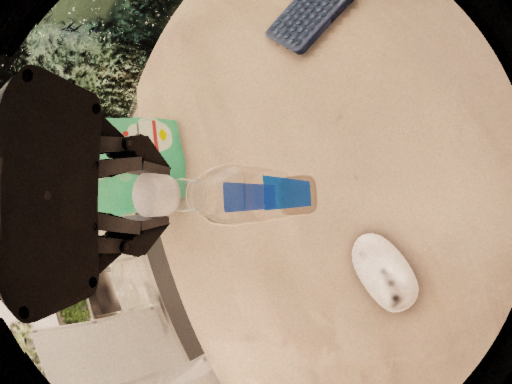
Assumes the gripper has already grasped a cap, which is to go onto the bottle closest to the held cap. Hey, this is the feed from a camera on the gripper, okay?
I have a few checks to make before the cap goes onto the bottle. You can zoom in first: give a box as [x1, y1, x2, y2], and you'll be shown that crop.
[110, 140, 210, 240]
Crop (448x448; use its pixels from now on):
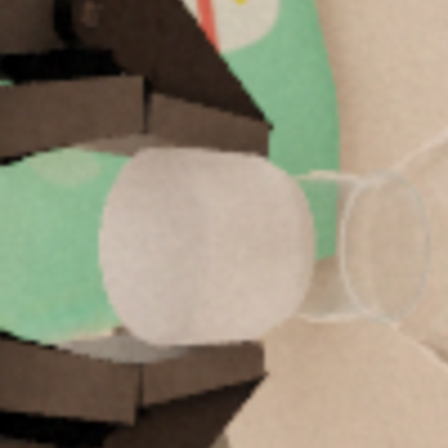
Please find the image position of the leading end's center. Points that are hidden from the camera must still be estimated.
(259, 246)
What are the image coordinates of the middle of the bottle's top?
(308, 246)
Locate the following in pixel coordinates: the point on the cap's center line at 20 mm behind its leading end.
(170, 245)
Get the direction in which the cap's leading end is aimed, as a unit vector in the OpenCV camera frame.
[0.41, 0.02, 0.91]
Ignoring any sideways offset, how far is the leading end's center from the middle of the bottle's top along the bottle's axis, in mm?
8.8 mm
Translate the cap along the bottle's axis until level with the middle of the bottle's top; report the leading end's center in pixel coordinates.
(301, 246)
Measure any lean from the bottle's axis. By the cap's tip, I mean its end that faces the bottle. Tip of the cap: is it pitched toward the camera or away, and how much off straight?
Away, 15°
